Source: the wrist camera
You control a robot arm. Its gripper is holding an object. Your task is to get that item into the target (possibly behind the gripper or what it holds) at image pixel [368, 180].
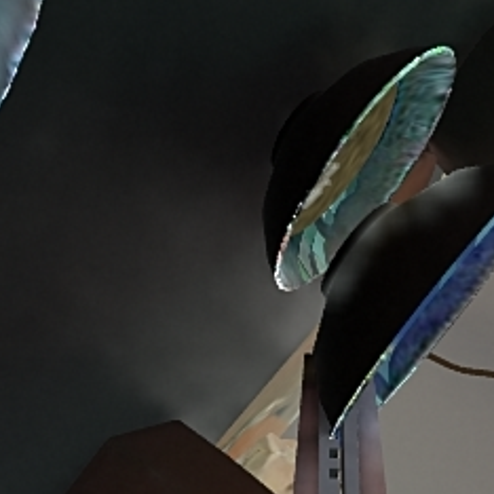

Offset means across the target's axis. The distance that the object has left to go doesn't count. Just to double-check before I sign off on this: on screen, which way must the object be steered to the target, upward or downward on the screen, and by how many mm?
Upward, 16.8 mm
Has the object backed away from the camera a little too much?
No
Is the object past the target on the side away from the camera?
No
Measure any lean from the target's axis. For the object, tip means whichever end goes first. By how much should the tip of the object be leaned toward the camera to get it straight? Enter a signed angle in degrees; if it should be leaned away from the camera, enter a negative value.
4°
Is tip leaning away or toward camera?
away
